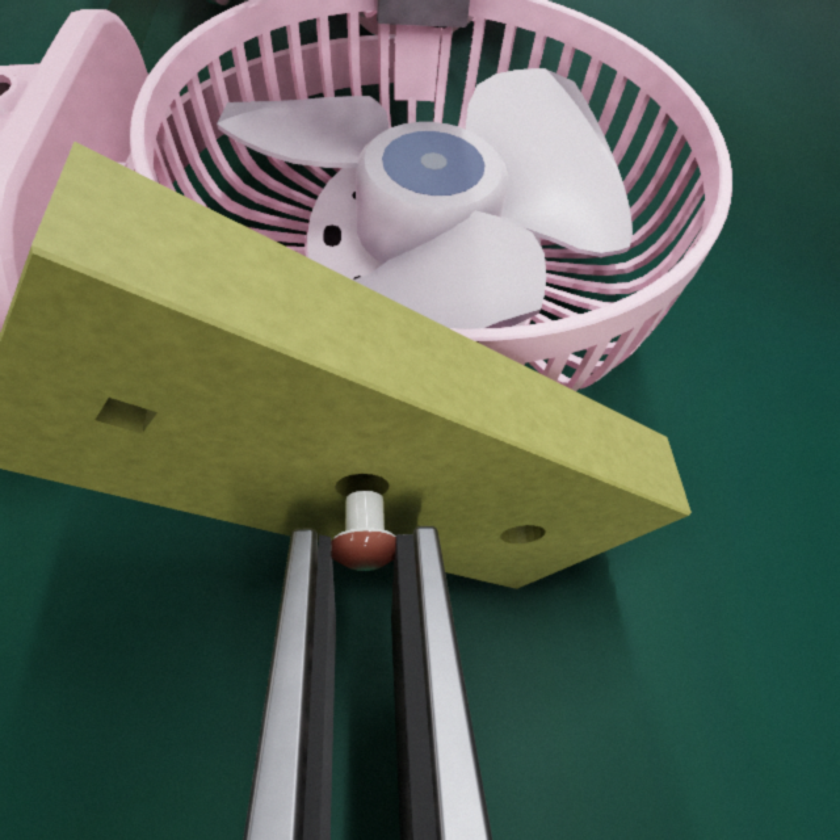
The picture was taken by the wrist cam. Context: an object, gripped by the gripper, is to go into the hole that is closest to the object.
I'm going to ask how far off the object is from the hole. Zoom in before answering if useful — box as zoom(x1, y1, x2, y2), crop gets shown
zoom(310, 450, 460, 600)
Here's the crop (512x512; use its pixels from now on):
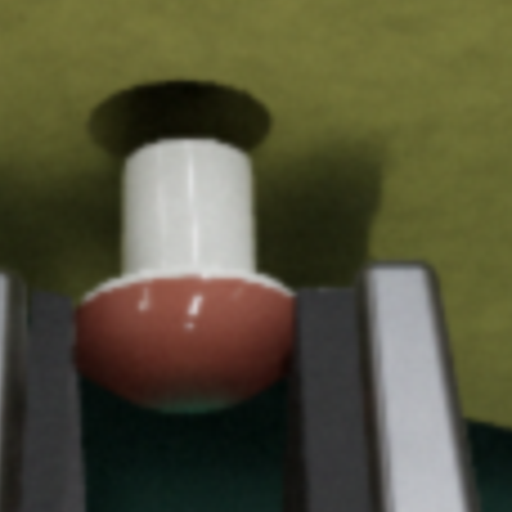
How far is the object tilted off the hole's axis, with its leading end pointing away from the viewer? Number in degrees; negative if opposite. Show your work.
If it were straight, the object would be seen about 63° from end-on
It's seen about 63° from end-on
Its tail end leans 63 - 63 = 0°
=> 0
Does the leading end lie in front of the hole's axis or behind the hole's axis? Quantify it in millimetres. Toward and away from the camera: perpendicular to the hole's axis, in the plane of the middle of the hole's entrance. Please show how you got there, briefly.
Leading end at (187, 168), hole at (179, 125)
Gap along the axis ≈ 3.4 mm
Pushed straight in, it lands at (187, 112)
Its miss has a component of 13.2 px toward the viewer
Scale that way ≈ 8.76 px/mm
Offset = 13.2 / 8.76 = 1.5 mm
=> in front, 1.5 mm
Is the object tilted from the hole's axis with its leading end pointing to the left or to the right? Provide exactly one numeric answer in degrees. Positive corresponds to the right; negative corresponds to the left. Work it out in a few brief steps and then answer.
Leading end at (187, 168)
10 mm back along its center line: (189, 345)
If it were straight, that would be at (189, 346)
The difference has a component of 0.2 px to the left
At about 19.82 px/mm, that's 0.2 / 19.82 = 0.0 mm
Its tail end leans asin(0.0 / 10) = 0° that way
=> 0
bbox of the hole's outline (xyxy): [87, 80, 270, 167]
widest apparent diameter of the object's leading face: 128 px
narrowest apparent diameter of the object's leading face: 59 px
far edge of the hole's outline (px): (180, 167)
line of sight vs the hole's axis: 62 degrees
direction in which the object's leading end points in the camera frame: [-0.06, -0.83, 0.56]
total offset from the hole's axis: 1.6 mm
